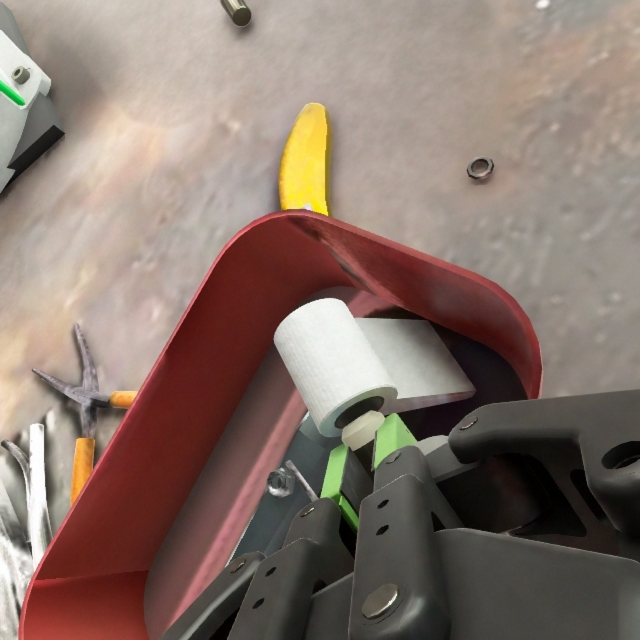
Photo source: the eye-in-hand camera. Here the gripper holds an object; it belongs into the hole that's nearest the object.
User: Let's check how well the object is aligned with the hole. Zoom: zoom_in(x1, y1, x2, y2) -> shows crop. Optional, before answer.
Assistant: zoom_in(310, 360, 420, 470)
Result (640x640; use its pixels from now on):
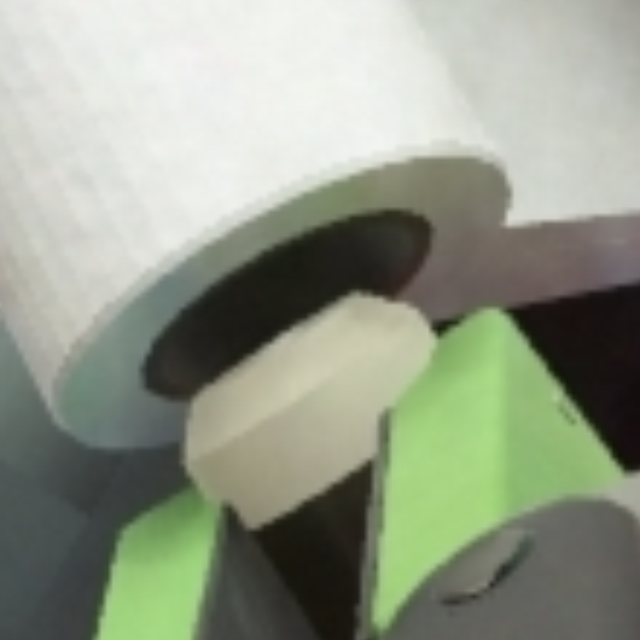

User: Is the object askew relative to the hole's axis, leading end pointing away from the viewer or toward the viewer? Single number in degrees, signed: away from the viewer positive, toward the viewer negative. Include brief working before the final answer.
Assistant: If it were straight, the object would be seen about 70° from end-on
It's seen about 93° from end-on
Its back end leans 93 - 70 = 23° away from the viewer, so its leading end points toward the viewer
=> -23

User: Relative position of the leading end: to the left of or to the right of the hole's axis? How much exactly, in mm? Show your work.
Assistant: Leading end at x=275, y=346, hole at x=288, y=307
Gap along the axis ≈ 2.4 mm
Pushed straight in, it lands at x=253, y=307
Its miss has a component of 31.2 px to the left
Scale that way ≈ 19.48 px/mm
Offset = 31.2 / 19.48 = 1.6 mm
=> left, 1.6 mm

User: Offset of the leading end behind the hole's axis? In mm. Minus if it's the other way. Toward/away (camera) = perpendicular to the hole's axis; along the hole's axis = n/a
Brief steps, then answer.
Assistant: Leading end at x=275, y=346, hole at x=288, y=307
Gap along the axis ≈ 2.4 mm
Pushed straight in, it lands at x=253, y=307
Its miss has a component of 16.5 px toward the viewer
Scale that way ≈ 6.92 px/mm
Offset = 16.5 / 6.92 = 2.4 mm
=> -2.4

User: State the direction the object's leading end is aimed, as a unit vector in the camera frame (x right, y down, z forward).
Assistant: [-0.54, -0.83, 0.13]

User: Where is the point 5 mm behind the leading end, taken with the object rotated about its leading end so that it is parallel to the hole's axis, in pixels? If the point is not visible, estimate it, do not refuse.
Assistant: x=321, y=430
